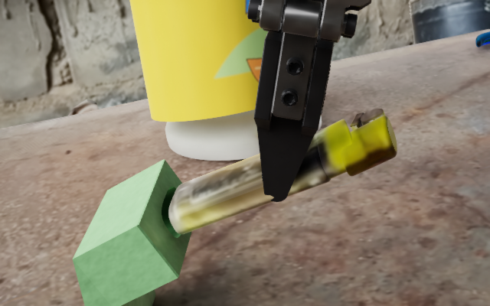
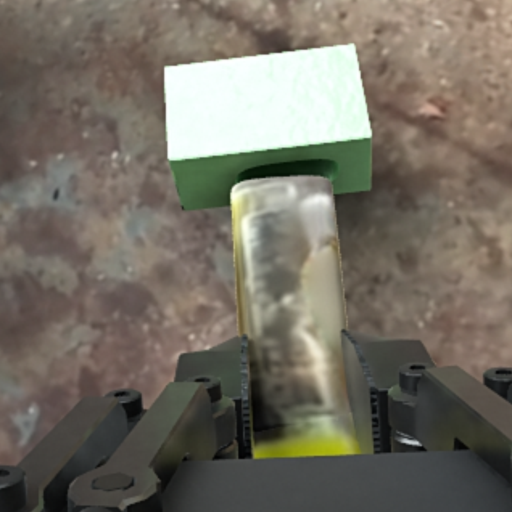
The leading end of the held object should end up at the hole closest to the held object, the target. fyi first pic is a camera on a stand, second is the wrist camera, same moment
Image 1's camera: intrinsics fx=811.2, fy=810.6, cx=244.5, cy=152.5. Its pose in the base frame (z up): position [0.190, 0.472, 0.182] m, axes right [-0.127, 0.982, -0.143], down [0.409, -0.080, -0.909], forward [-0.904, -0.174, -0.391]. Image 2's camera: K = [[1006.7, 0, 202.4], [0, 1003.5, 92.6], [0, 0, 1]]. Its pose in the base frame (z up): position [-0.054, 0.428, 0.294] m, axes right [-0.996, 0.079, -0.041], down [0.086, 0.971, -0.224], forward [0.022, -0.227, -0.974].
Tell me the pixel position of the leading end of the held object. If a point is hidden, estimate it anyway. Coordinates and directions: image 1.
(178, 209)

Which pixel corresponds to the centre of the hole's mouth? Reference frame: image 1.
(174, 211)

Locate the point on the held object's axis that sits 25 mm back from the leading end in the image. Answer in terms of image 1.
(238, 186)

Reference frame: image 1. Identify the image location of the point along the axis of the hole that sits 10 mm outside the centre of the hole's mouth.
(196, 199)

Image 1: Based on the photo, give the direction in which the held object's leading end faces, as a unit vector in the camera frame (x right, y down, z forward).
[-0.88, 0.35, 0.30]

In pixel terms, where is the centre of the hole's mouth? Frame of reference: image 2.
(287, 176)

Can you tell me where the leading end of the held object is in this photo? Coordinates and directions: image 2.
(280, 184)

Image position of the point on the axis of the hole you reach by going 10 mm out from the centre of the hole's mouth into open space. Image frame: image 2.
(291, 211)

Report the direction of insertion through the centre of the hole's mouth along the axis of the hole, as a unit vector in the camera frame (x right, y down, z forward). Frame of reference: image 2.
[-0.06, -0.79, 0.61]

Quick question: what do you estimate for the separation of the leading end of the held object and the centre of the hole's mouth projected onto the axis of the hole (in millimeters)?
3 mm

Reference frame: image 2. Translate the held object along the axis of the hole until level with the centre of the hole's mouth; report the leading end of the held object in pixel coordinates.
(278, 175)

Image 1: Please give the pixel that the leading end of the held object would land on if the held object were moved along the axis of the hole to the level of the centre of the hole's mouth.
(172, 212)

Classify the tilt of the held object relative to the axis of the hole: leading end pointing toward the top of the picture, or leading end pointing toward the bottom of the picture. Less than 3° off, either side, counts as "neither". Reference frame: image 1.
up

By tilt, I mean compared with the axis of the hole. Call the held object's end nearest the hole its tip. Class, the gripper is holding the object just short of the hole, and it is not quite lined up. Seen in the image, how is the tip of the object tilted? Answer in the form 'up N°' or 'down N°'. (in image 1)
up 6°

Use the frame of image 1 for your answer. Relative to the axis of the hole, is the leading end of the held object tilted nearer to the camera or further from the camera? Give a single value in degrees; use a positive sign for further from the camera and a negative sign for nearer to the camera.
-1

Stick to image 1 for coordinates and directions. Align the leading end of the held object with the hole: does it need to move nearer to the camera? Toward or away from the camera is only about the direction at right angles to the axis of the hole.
no

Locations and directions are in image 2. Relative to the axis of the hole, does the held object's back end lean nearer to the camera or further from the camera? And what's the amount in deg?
further, 6°

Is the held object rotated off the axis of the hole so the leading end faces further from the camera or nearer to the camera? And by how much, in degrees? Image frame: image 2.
nearer, 6°
